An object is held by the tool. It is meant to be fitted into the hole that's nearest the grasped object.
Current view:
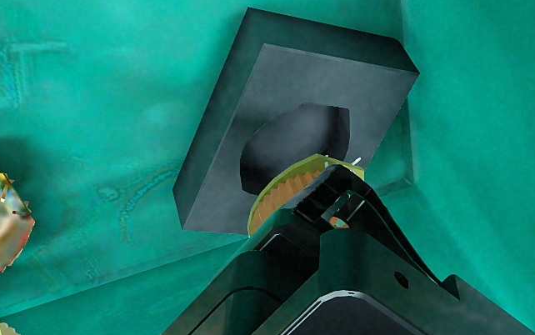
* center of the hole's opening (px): [295, 153]
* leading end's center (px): [305, 202]
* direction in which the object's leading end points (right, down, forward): [-0.29, -0.62, 0.73]
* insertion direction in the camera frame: [-0.30, -0.63, 0.72]
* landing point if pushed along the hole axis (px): [286, 155]
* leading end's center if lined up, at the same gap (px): [314, 200]
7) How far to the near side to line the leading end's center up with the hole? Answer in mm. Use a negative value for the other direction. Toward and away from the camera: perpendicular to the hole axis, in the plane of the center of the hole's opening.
-0.8
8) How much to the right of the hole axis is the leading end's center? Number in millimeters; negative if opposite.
-2.5
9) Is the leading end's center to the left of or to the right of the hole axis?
left
